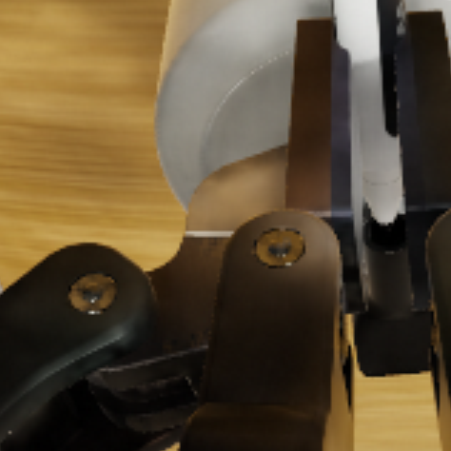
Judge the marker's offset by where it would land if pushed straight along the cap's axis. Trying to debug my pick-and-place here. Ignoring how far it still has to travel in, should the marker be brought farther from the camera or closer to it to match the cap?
Farther
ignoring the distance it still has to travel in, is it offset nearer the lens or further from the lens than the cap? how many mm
nearer the lens, 1.9 mm
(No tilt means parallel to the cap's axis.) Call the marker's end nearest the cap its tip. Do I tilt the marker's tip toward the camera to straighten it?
Yes.
